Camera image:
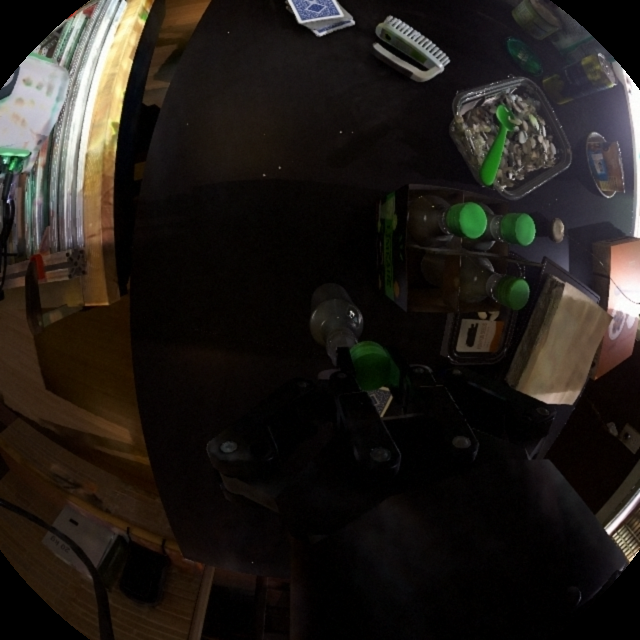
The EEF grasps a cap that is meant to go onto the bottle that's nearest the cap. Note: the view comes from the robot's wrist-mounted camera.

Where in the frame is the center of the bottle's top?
(345, 356)

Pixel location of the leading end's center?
(366, 359)

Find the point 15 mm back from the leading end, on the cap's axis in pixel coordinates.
(370, 370)

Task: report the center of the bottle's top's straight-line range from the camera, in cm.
19.1 cm

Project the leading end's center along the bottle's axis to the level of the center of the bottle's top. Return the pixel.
(360, 345)

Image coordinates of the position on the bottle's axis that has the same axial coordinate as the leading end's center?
(348, 371)

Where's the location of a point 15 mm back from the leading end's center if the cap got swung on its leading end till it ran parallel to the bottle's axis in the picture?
(370, 371)

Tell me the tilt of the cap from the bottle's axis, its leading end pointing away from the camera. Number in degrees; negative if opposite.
0

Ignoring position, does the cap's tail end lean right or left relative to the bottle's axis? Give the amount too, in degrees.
0°

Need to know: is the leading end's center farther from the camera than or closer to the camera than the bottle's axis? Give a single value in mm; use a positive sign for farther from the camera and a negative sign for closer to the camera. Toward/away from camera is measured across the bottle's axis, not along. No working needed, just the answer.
-4.4

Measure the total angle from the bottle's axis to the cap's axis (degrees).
0°
